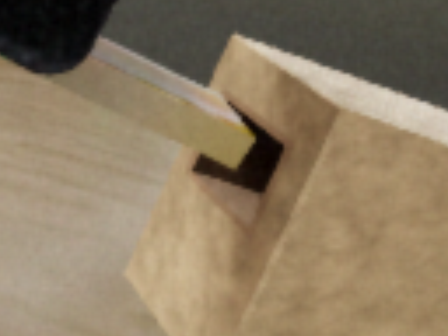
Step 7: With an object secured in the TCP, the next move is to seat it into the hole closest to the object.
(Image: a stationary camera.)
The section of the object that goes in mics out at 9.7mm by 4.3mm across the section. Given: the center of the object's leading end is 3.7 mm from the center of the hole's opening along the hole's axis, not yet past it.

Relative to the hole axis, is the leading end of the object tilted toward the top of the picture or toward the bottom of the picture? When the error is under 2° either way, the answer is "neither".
down

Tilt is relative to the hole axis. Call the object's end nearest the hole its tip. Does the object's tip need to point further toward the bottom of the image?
No

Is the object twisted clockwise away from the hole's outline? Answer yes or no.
Yes

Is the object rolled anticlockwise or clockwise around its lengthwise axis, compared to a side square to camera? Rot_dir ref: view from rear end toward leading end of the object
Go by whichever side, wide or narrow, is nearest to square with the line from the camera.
clockwise

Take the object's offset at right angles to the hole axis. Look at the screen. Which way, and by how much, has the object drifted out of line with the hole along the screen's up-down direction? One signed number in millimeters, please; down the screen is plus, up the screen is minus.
-2.7 mm

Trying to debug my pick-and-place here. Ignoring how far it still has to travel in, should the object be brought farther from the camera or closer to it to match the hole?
Farther

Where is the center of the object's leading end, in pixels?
[232, 132]

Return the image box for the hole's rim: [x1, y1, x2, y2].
[191, 97, 285, 227]

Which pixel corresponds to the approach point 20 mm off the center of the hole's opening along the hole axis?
[80, 105]

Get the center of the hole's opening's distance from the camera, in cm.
14.7 cm

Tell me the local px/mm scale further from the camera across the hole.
4.8

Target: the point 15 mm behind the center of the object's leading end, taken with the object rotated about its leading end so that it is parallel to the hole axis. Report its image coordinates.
[112, 91]

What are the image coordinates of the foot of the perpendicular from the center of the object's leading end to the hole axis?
[208, 149]
